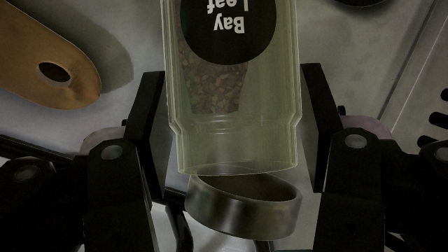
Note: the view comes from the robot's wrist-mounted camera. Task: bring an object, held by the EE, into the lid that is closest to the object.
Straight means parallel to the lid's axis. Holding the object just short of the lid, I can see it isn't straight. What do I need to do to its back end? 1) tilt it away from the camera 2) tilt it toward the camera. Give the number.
2

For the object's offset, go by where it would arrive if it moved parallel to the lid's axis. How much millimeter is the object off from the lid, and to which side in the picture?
4 mm to the left

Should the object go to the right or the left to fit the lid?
It should go to the right.

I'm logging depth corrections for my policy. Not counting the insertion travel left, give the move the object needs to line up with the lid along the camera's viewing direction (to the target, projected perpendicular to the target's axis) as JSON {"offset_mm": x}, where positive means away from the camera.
{"offset_mm": 26}

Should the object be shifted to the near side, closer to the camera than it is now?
No

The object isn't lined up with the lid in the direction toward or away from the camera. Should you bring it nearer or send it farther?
Farther

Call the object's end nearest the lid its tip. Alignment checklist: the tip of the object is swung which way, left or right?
right

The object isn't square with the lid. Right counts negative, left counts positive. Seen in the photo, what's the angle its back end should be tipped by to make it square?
-16°
